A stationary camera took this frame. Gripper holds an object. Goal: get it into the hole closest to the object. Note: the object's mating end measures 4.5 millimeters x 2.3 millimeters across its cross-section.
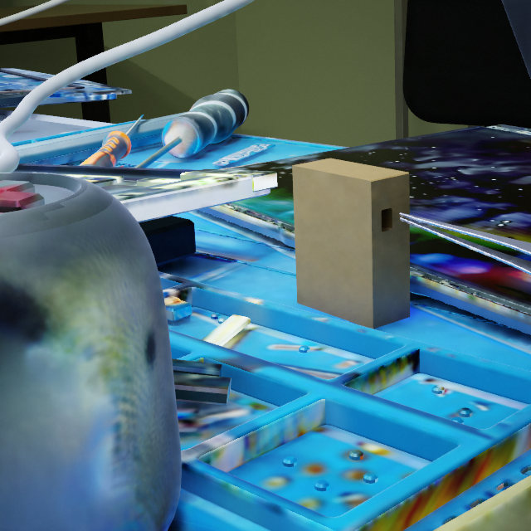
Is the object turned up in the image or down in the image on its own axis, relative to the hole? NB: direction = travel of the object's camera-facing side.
down
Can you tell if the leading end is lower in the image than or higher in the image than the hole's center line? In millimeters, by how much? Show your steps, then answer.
Leading end at x=400, y=216, hole at x=386, y=219
Gap along the axis ≈ 3.6 mm
Pushed straight in, it lands at x=391, y=214
Its miss has a component of 6.5 px up in the image
Scale that way ≈ 3.53 px/mm
Offset = 6.5 / 3.53 = 1.8 mm
Answer: 1.8 mm higher
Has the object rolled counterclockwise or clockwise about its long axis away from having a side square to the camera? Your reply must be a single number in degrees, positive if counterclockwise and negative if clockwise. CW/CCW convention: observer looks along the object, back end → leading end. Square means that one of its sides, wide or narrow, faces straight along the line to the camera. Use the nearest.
32
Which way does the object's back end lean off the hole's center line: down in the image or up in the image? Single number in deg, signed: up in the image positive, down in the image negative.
-4
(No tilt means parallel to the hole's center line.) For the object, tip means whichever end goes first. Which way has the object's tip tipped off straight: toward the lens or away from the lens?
Toward the lens, by 7°.
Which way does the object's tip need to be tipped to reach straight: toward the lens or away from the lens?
Away from the lens, by 7°.
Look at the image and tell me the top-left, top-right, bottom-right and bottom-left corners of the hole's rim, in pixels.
x=381, y=210, x=392, y=207, x=392, y=229, x=381, y=232
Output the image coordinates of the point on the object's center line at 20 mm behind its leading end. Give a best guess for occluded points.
x=457, y=234
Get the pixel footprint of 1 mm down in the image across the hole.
3.5
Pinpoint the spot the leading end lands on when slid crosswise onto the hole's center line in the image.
x=395, y=222
